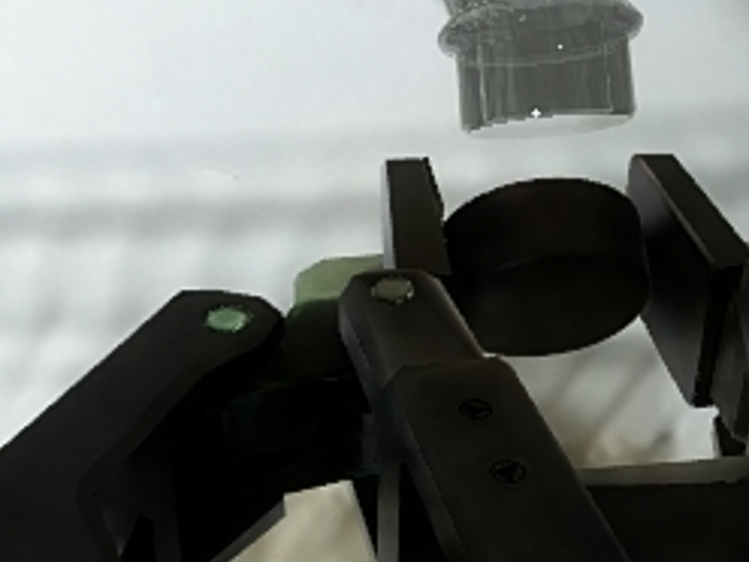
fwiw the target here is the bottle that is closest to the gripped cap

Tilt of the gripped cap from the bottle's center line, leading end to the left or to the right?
Left
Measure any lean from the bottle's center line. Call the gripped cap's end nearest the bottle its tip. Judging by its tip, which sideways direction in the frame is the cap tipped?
Left
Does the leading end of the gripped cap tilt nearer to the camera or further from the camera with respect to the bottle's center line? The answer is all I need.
Further
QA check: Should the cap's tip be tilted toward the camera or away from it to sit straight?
The tip should be tilted 30.3° toward the camera.
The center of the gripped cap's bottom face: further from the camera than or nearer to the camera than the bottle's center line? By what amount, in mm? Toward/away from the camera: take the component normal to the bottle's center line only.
Can't tell exactly from this view: somewhere between 1.0 mm further and 15.0 mm further. A closer look or another angle would help.
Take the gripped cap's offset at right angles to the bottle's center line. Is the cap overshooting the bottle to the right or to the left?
left
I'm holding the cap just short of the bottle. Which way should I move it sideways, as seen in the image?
Right.
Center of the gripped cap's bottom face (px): [537, 236]
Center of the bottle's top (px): [548, 128]
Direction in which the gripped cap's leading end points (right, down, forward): [-0.01, -0.70, 0.71]
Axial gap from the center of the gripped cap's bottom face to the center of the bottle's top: 14.5 mm
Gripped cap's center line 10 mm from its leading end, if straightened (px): [541, 305]
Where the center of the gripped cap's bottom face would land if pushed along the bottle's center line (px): [531, 138]
